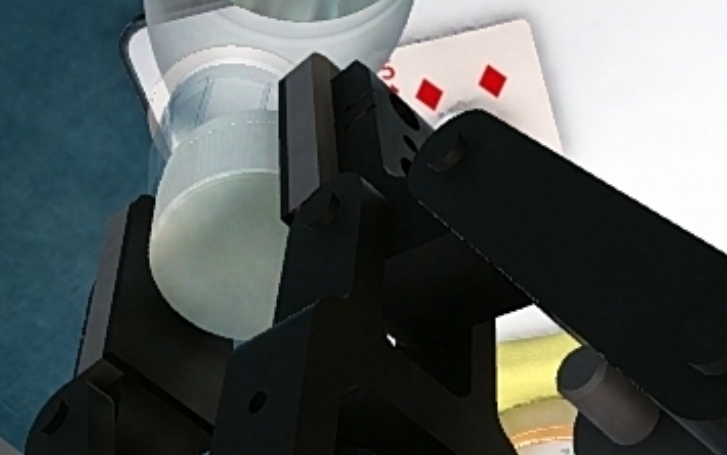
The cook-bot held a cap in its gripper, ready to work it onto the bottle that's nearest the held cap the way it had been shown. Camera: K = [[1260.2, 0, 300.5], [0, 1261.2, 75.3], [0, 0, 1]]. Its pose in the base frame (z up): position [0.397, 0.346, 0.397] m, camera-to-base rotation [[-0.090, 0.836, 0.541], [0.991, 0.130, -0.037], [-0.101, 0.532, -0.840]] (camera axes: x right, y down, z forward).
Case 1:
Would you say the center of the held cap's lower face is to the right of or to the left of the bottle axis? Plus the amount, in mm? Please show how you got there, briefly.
Leading end at (261, 193), bottle at (223, 187)
Gap along the axis ≈ 4.3 mm
Pushed straight on, it lands at (264, 176)
Its miss has a component of 37.5 px to the right
Scale that way ≈ 6.39 px/mm
Offset = 37.5 / 6.39 = 5.9 mm
So: Right, 5.9 mm
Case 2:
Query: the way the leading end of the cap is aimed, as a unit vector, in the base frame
[0.04, -0.10, -0.99]
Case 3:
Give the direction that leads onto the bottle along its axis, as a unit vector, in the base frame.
[0.00, 0.00, -1.00]
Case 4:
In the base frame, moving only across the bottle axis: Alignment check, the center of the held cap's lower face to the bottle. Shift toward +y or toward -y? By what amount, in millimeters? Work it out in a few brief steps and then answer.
Move to the right ≈ -5.9 mm, along [0.11, 0.99, 0.00]
Move away from the viewer ≈ 4.0 mm, along [0.99, -0.11, 0.00]
y: -5.9 × 0.99 + 4.0 × -0.11 = -6.3 mm
So: -y, 6.3 mm
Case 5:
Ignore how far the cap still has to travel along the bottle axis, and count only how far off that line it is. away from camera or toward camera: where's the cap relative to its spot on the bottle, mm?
toward camera, 4.0 mm
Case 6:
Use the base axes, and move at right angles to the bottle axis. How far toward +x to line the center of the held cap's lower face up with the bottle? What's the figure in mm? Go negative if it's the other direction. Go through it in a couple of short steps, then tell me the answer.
Move to the right ≈ -5.9 mm, along [0.11, 0.99, 0.00]
Move away from the viewer ≈ 4.0 mm, along [0.99, -0.11, 0.00]
x: -5.9 × 0.11 + 4.0 × 0.99 = 3.3 mm
So: 3.3
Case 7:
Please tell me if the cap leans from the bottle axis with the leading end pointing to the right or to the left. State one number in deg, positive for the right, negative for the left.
-6
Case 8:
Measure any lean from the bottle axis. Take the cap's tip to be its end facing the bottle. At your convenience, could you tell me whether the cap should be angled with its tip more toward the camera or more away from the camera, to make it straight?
Toward
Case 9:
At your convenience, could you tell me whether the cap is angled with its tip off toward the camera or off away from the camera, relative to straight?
Away
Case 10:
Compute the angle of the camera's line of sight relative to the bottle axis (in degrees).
38°
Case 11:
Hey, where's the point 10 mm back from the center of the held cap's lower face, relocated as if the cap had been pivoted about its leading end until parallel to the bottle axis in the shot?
(252, 234)
